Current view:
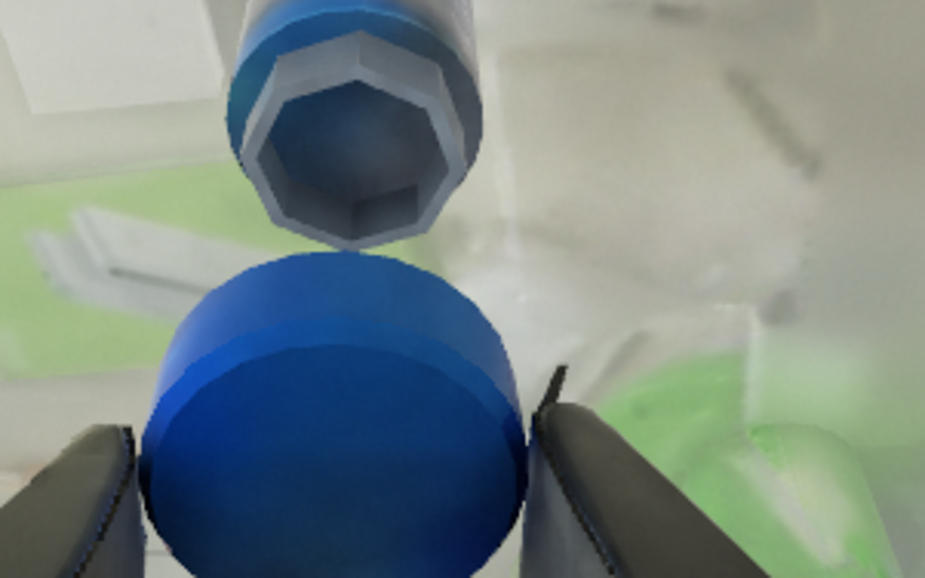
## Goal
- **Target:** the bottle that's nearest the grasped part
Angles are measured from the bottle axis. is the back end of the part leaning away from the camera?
no
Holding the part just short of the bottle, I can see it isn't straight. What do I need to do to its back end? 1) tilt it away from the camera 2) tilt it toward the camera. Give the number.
1
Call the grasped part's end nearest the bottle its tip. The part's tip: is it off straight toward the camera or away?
Away, by 8.6°.
